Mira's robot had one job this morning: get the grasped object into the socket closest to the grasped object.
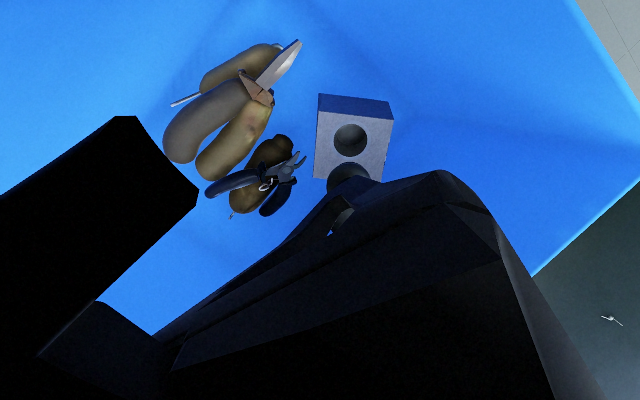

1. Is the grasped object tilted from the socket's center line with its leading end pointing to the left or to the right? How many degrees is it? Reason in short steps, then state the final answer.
Leading end at x=350, y=176
30 mm back along its center line: x=346, y=213
If it were straight, that would be at x=347, y=214
The difference has a component of 1.1 px to the left
At about 2.86 px/mm, that's 1.1 / 2.86 = 0.4 mm
Its tail end leans asin(0.4 / 30) = 1° that way, so its leading end points to the right
Answer: 1 degree right

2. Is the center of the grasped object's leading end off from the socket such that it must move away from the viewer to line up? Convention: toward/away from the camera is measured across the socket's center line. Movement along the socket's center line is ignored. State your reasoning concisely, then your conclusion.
Leading end at x=350, y=176, socket at x=350, y=140
Gap along the axis ≈ 64.3 mm
Pushed straight in, it lands at x=352, y=129
Its miss has a component of 11.0 px toward the viewer
Scale that way ≈ 1.57 px/mm
Offset = 11.0 / 1.57 = 7.0 mm
Answer: Yes

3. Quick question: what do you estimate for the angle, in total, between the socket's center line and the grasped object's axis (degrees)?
1

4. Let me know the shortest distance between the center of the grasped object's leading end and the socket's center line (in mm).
7.1
